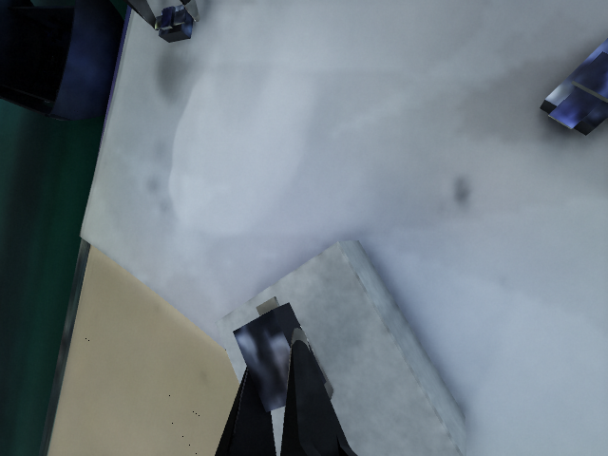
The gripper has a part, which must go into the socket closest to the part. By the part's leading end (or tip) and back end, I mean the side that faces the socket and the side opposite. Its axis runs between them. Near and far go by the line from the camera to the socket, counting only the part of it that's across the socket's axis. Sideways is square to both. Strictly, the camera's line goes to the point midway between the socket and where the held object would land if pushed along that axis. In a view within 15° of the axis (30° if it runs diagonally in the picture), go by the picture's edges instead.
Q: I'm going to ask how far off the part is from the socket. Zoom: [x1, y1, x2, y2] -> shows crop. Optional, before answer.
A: [220, 160, 510, 450]
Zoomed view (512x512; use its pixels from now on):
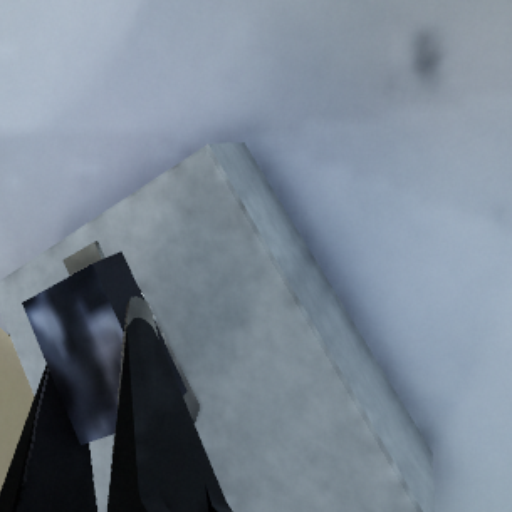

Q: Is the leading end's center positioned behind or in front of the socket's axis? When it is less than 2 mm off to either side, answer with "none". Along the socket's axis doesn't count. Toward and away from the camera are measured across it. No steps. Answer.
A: in front

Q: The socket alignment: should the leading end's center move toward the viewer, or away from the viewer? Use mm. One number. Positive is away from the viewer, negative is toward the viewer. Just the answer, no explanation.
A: +25

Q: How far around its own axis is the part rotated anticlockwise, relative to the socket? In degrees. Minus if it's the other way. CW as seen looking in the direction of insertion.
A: -2

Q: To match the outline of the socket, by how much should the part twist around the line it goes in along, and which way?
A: Anticlockwise, 2°.

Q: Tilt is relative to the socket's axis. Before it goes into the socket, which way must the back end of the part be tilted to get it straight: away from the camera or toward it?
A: The back end must be tilted 3° toward the camera.

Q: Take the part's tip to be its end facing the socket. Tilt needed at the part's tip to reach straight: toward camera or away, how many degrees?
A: Away, 3°

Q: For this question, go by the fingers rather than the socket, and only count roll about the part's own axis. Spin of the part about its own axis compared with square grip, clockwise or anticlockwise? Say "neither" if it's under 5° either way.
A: neither

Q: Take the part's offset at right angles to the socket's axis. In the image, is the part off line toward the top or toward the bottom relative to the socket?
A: Toward the top

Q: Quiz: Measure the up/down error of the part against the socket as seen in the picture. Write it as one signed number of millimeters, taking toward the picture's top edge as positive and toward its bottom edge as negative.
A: +9 mm

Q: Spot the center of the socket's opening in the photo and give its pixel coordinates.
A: (143, 367)

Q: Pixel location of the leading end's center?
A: (126, 328)

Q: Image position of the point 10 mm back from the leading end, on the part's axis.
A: (94, 349)

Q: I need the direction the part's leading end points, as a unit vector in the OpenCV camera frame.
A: [0.51, -0.02, 0.86]

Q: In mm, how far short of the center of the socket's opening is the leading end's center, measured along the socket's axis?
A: 31 mm

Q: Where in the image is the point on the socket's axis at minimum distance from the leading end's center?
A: (69, 428)

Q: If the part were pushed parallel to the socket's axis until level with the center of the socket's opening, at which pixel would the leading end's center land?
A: (190, 286)

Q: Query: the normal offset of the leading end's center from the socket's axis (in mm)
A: 26 mm
